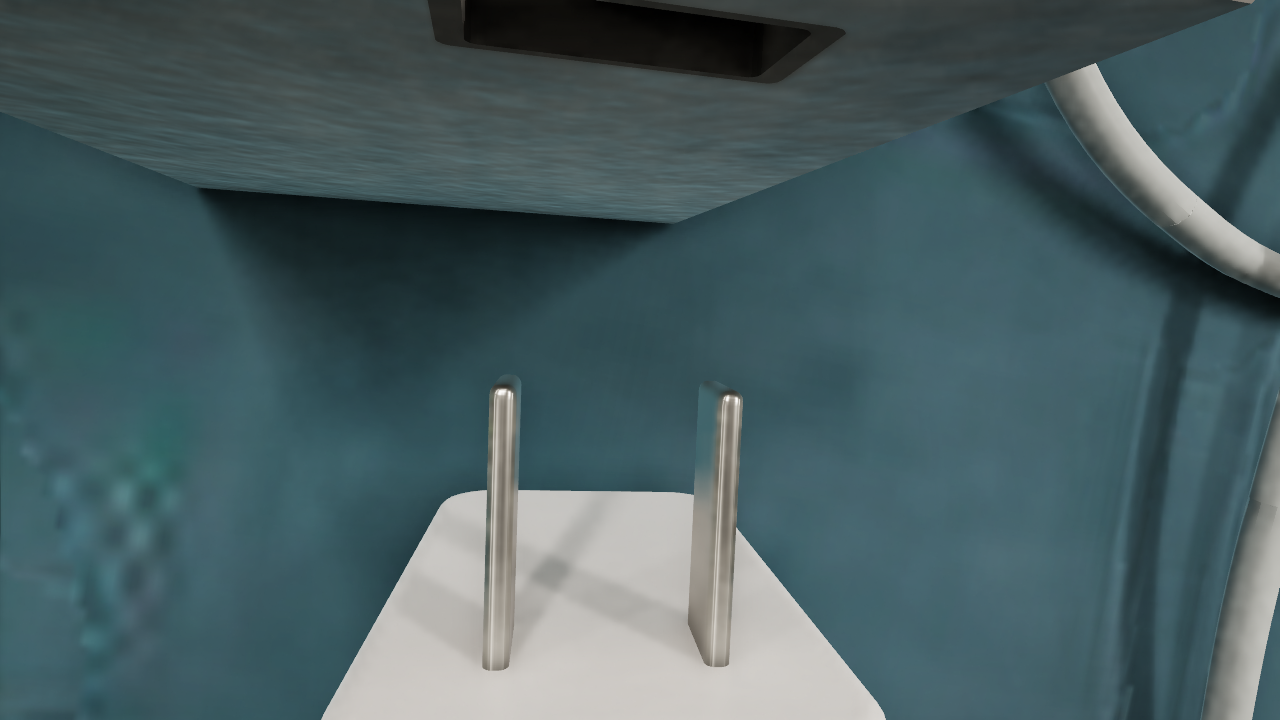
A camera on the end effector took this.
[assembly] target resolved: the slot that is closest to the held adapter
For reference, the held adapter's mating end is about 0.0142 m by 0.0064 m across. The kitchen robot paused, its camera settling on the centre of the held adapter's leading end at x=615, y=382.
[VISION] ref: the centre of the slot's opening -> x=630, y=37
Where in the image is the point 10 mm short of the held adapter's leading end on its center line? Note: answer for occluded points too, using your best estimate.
x=608, y=546

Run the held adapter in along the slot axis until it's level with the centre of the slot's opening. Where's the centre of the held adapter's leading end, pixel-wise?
x=629, y=93

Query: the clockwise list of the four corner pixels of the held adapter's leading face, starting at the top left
x=497, y=373, x=720, y=379, x=745, y=391, x=488, y=384

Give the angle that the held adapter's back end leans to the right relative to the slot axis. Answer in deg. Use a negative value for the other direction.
+0.5

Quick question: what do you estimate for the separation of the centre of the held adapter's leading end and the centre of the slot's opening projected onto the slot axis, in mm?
17

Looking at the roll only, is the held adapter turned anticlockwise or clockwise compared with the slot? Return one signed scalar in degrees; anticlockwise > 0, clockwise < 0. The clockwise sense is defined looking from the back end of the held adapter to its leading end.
+5.5

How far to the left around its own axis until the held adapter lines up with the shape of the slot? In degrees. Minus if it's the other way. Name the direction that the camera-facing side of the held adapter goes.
-5.5

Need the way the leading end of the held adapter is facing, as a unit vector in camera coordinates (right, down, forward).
[0.04, -1.00, -0.07]

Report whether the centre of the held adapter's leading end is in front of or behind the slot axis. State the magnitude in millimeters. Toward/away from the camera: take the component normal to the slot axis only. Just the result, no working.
9 mm behind

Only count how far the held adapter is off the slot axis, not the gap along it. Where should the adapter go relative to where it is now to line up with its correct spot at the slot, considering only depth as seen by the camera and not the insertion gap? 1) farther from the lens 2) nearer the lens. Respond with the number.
2

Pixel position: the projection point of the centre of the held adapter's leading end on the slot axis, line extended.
x=612, y=402
